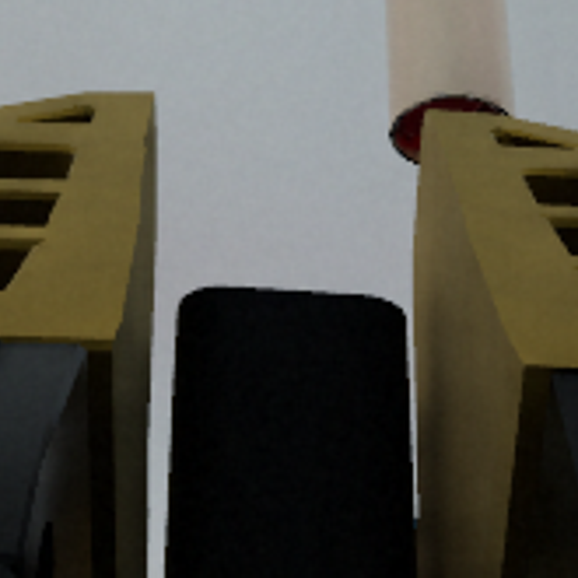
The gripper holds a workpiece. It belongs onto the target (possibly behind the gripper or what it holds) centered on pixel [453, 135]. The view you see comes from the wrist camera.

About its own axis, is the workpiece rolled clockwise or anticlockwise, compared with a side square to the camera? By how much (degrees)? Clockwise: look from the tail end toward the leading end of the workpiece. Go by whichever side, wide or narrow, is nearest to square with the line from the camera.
4° clockwise

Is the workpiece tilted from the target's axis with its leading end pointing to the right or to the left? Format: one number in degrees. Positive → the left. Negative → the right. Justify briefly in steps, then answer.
Leading end at x=286, y=352
10 mm back along its center line: x=286, y=489
If it were straight, that would be at x=285, y=489
The difference has a component of 0.4 px to the right
At about 15.98 px/mm, that's 0.4 / 15.98 = 0.0 mm
Its tail end leans asin(0.0 / 10) = 0° that way
So: 0

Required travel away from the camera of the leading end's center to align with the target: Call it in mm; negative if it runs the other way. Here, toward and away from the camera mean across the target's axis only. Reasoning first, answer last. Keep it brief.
Leading end at x=286, y=352, target at x=453, y=135
Gap along the axis ≈ 19.9 mm
Pushed straight on, it lands at x=288, y=115
Its miss has a component of 21.9 px nearer to the camera
Scale that way ≈ 8.45 px/mm
Offset = 21.9 / 8.45 = 2.6 mm
So: 2.6

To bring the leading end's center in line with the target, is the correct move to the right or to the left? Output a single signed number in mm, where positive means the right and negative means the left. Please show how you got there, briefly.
Leading end at x=286, y=352, target at x=453, y=135
Gap along the axis ≈ 19.9 mm
Pushed straight on, it lands at x=288, y=115
Its miss has a component of 164.2 px to the left
Scale that way ≈ 13.94 px/mm
Offset = 164.2 / 13.94 = 11.8 mm
So: 11.8
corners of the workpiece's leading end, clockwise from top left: x=178, y=282, x=412, y=297, x=387, y=416, x=171, y=401
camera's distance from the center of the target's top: 15.4 cm
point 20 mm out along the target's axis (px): x=467, y=375
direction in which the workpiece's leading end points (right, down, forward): [0.10, -0.73, 0.67]
